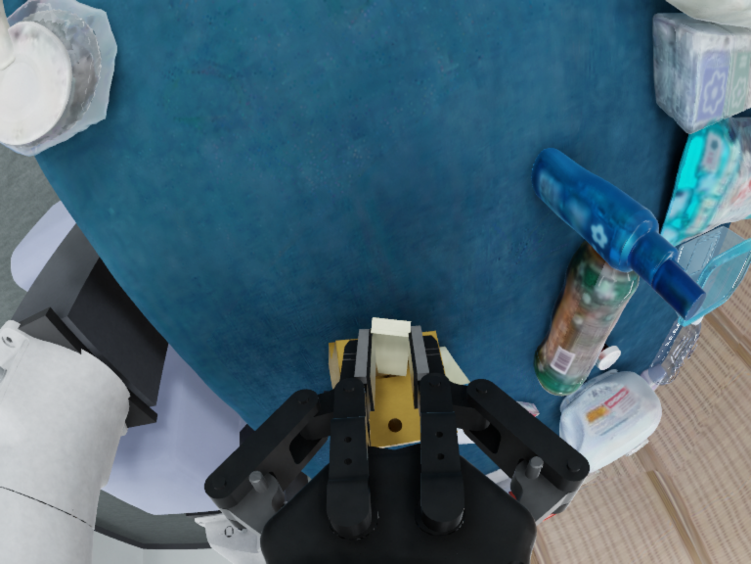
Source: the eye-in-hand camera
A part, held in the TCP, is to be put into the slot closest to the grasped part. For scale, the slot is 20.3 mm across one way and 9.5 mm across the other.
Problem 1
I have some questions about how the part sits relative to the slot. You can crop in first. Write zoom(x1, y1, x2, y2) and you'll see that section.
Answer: zoom(350, 310, 450, 410)
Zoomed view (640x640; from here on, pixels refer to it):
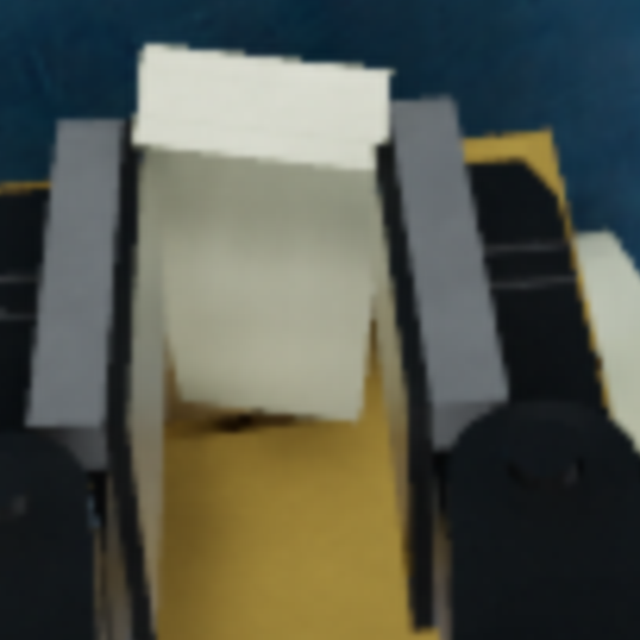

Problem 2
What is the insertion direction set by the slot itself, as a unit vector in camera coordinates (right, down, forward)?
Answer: [-0.16, 0.47, 0.87]

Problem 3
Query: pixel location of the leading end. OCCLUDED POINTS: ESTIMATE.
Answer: (274, 375)

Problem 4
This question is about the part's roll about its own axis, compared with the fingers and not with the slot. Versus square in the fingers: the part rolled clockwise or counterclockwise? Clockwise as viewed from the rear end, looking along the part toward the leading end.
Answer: Clockwise

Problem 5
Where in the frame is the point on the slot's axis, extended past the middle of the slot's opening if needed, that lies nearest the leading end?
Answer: (239, 376)

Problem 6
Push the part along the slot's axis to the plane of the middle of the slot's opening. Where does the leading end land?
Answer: (264, 388)

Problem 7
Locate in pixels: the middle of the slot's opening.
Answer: (229, 389)

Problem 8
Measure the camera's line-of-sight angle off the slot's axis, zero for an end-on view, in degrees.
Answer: 18°

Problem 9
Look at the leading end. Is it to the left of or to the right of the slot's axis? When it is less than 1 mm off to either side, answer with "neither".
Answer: Right

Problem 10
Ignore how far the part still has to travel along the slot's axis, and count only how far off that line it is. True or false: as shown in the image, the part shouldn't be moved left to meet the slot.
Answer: False

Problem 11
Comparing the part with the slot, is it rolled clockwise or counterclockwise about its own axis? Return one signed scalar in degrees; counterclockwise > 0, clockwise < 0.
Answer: -17

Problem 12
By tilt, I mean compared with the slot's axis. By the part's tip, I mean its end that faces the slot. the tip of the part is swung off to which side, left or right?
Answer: right

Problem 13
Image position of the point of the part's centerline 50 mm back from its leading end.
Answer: (267, 219)

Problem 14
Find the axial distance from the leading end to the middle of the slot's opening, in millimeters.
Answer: 5.4 mm

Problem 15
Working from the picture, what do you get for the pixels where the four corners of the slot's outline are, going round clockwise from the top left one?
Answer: (128, 357), (313, 336), (328, 420), (142, 443)
